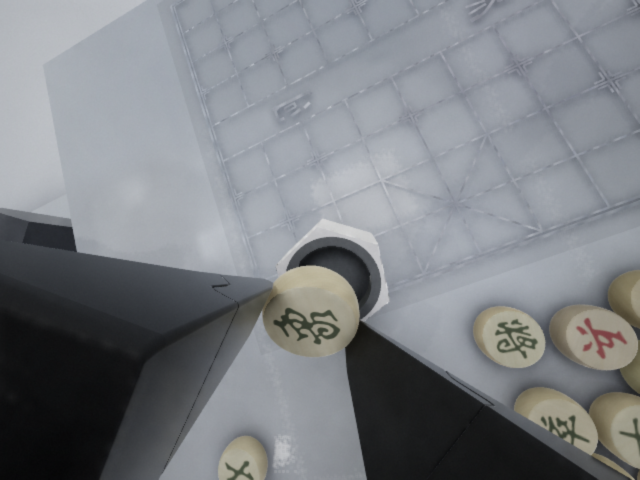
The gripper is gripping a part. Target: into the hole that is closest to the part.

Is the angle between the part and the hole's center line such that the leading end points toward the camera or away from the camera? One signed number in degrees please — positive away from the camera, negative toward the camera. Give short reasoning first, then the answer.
Leading end at (312, 300)
10 mm back along its center line: (310, 318)
If it were straight, that would be at (309, 313)
The difference has a component of 5.1 px away from the camera
At about 2.42 px/mm, that's 5.1 / 2.42 = 2.1 mm
Its back end leans asin(2.1 / 10) = 12° that way, so its leading end points toward the camera
So: -12
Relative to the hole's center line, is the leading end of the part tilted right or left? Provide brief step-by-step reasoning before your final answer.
Leading end at (312, 300)
10 mm back along its center line: (310, 318)
If it were straight, that would be at (309, 313)
The difference has a component of 2.0 px right
At about 2.7 px/mm, that's 2.0 / 2.7 = 0.7 mm
Its back end leans asin(0.7 / 10) = 4° that way, so its leading end points left
So: Left
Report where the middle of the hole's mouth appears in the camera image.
(332, 283)
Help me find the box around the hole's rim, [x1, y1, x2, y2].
[294, 246, 371, 318]
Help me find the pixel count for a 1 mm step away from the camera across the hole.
1.9
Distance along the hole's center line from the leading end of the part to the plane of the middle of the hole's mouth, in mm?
19.8 mm
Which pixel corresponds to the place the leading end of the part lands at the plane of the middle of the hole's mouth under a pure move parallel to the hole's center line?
(318, 282)
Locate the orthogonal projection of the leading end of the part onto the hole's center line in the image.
(329, 303)
